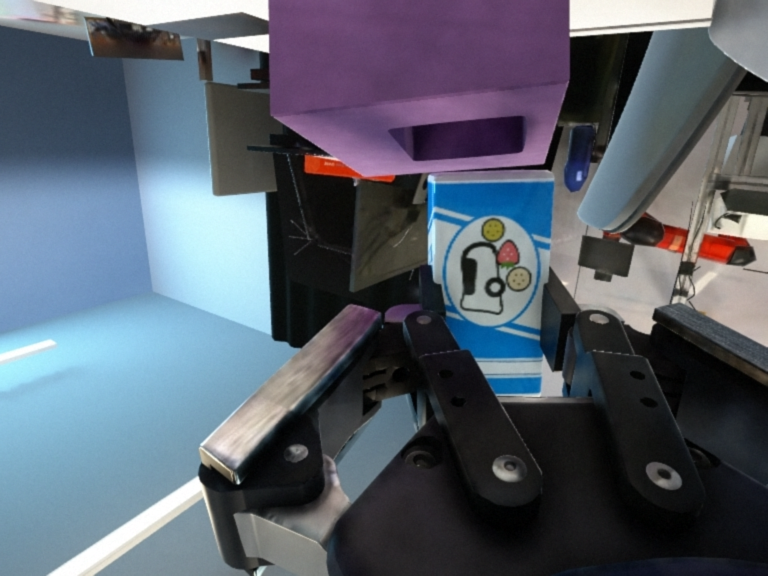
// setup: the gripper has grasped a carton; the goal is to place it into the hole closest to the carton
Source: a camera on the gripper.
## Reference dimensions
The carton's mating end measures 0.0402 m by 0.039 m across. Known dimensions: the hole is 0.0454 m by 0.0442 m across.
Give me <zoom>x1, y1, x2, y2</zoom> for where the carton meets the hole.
<zoom>330, 30, 720, 420</zoom>
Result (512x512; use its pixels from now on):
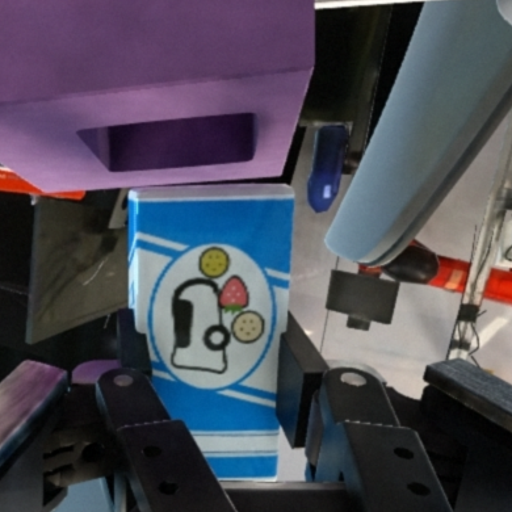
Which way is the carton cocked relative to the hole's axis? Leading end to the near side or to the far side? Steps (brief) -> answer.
If it were straight, the carton would be seen about 78° from end-on
It's seen about 91° from end-on
Its back end leans 91 - 78 = 13° to the far side, so its leading end points to the near side
=> Near side
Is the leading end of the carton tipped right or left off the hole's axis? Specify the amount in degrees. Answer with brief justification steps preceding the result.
Leading end at [202, 185]
50 mm back along its center line: [198, 362]
If it were straight, that would be at [203, 370]
The difference has a component of 4.4 px left
At about 3.63 px/mm, that's 4.4 / 3.63 = 1.2 mm
Its back end leans asin(1.2 / 50) = 1° that way, so its leading end points right
=> 1° right
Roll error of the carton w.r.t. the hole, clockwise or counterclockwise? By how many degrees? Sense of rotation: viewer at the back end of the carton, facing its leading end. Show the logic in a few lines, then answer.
Across its leading end, its midline runs from [132, 188] to [273, 183]
Matched to the hole, that would run from [133, 187] to [276, 183]
So it's rolled about 13° clockwise
=> 13° clockwise
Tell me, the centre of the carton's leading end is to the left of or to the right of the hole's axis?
Right
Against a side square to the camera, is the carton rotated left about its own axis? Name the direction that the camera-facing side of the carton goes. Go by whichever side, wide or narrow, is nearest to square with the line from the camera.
No
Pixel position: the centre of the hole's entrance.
[172, 147]
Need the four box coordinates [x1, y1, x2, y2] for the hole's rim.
[72, 110, 261, 173]
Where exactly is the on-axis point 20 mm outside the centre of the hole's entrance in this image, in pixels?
[173, 220]
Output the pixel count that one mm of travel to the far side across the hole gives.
1.1
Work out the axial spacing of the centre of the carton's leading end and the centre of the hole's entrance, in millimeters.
11.0
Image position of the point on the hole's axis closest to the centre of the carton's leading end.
[173, 187]
